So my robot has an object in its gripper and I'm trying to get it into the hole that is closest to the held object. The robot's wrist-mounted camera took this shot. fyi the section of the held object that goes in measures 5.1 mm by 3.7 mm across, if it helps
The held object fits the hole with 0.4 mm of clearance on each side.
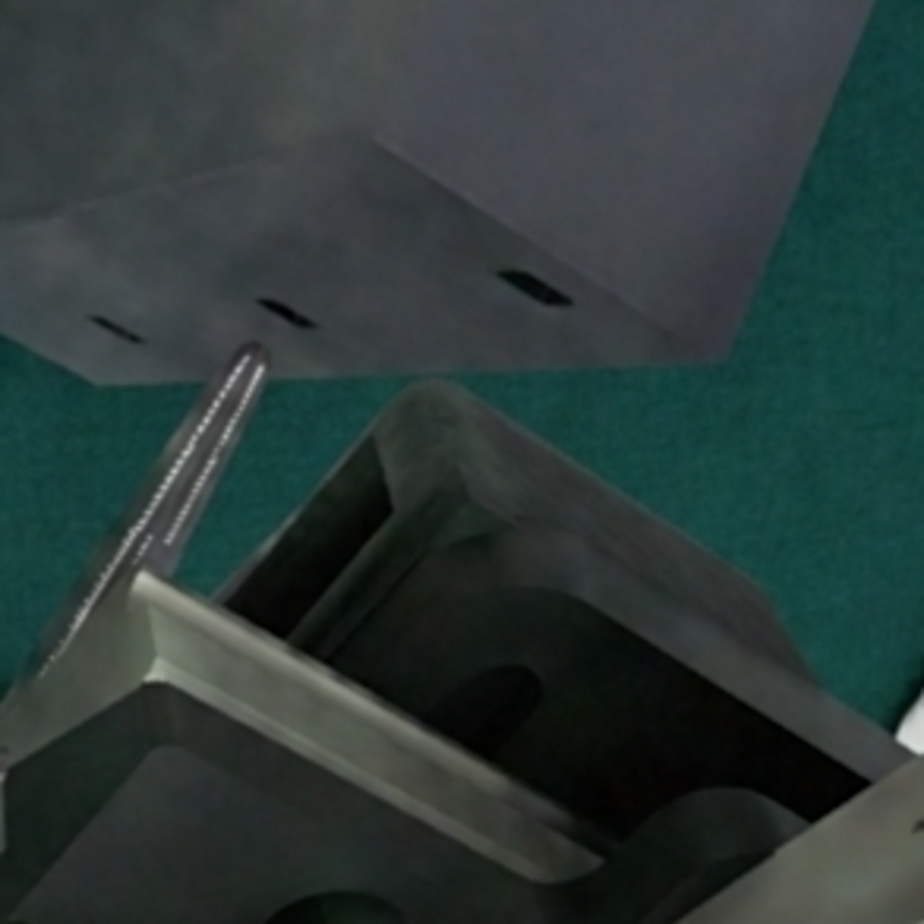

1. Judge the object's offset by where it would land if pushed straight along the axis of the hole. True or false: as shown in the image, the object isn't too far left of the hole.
False
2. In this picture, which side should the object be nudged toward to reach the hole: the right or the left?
It should be nudged toward the right.
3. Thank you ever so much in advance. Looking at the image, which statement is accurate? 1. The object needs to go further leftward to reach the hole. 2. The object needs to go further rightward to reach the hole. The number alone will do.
2
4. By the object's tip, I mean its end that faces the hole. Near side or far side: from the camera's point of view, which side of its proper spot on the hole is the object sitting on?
Near side
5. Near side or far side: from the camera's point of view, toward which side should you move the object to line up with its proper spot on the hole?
Far side
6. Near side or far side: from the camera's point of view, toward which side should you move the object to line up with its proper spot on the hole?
Far side
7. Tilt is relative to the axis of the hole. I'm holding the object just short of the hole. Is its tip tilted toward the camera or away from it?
Toward the camera.
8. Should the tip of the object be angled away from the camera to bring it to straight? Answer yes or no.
yes
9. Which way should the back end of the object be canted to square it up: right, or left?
It should be canted right.
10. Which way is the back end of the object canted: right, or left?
It's canted left.
